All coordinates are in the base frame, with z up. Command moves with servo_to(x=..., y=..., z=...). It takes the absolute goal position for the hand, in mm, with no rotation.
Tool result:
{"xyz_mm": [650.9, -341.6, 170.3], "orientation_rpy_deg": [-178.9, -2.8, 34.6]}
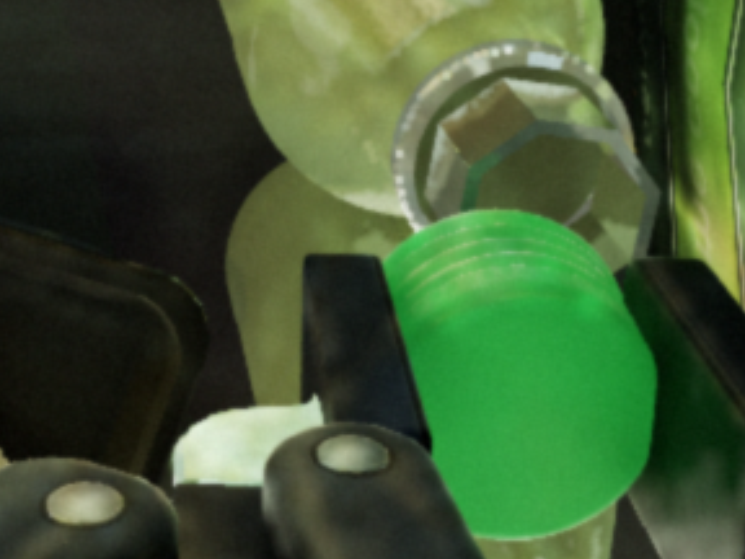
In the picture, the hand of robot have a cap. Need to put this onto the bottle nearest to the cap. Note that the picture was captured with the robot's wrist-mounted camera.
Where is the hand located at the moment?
[650.9, -341.6, 170.3]
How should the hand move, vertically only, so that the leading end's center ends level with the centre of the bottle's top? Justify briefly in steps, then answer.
Now at [650.9, -341.6, 170.3]
Move by [0.0, 0.0, -2.5]
x: 650.9 + 0.0 = 650.9
y: -341.6 + 0.0 = -341.6
z: 170.3 - 2.5 = 167.8
So: servo_to(x=650.9, y=-341.6, z=167.8)
